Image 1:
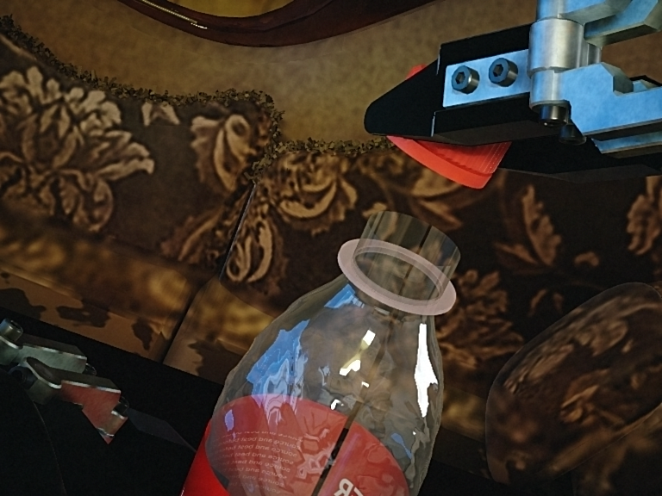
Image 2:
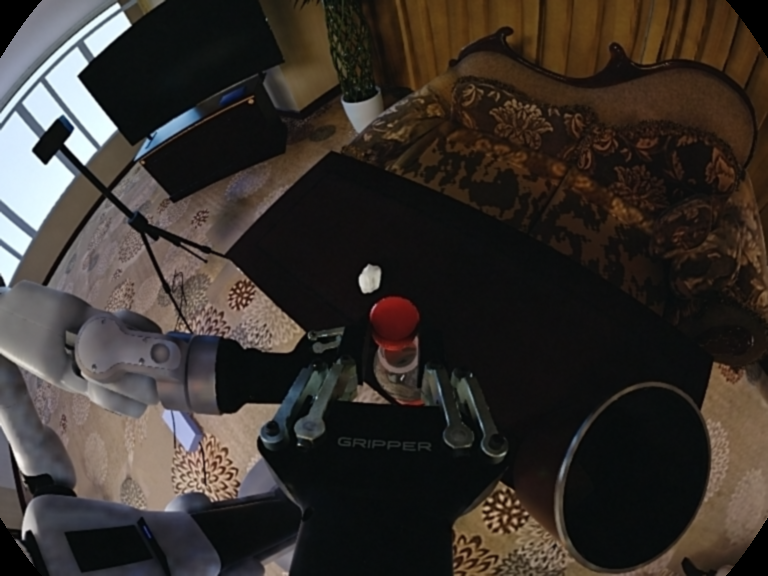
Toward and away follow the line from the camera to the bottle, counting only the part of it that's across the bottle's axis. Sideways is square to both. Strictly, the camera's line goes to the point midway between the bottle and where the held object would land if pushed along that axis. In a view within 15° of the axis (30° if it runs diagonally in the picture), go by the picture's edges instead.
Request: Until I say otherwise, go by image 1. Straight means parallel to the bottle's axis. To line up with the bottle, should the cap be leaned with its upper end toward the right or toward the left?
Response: Its upper end should be leaned toward the left.

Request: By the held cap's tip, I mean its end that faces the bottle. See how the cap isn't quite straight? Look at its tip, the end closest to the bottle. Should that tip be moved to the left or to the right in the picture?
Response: Right

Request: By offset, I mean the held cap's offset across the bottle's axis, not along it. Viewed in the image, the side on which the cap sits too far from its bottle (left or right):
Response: Left

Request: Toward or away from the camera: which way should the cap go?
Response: Toward the camera

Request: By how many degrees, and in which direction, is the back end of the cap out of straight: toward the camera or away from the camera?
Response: 8°, away from the camera
